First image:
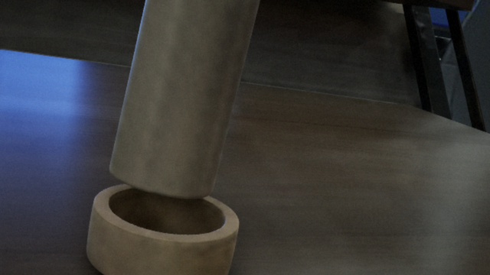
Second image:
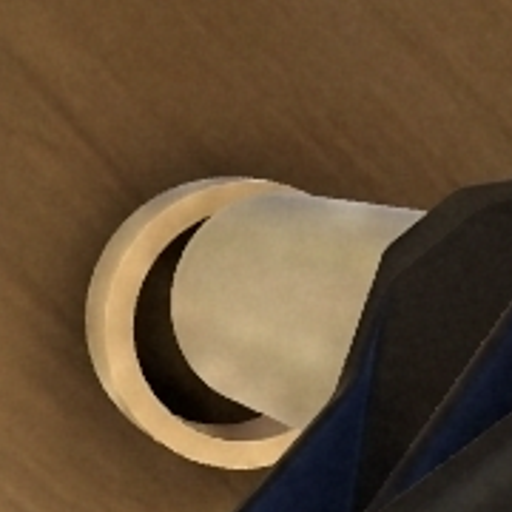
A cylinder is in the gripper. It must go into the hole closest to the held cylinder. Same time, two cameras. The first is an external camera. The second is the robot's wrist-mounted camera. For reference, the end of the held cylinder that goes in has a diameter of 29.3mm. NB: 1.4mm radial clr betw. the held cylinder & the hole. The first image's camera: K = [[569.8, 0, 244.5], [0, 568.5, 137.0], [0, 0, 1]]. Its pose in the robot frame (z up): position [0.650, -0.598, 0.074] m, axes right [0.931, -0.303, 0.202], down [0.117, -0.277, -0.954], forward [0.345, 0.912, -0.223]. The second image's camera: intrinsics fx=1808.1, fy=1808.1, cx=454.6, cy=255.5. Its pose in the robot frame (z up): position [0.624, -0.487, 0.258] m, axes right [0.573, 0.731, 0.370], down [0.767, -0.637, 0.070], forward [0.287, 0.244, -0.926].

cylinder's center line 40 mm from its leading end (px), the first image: [194, 40]
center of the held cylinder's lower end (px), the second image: [273, 299]
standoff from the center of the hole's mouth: 6.6 mm
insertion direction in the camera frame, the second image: [-0.37, -0.07, 0.93]
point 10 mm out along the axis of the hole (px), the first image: [174, 175]
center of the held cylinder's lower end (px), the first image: [161, 181]
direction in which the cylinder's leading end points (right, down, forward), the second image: [-0.44, -0.09, 0.89]
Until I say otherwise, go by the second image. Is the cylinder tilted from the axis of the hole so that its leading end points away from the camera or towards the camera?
towards
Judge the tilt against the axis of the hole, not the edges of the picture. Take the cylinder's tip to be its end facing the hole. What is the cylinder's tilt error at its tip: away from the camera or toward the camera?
The tip is off by 5° toward the camera.
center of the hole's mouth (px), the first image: [168, 208]
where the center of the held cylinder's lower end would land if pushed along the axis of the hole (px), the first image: [157, 202]
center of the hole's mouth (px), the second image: [250, 325]
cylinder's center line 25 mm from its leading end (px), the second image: [344, 321]
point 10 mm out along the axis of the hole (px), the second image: [270, 333]
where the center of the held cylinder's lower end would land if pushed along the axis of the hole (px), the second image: [259, 294]
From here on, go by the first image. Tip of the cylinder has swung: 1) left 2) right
1
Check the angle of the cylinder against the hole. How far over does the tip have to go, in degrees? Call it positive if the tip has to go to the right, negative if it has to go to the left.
+3°
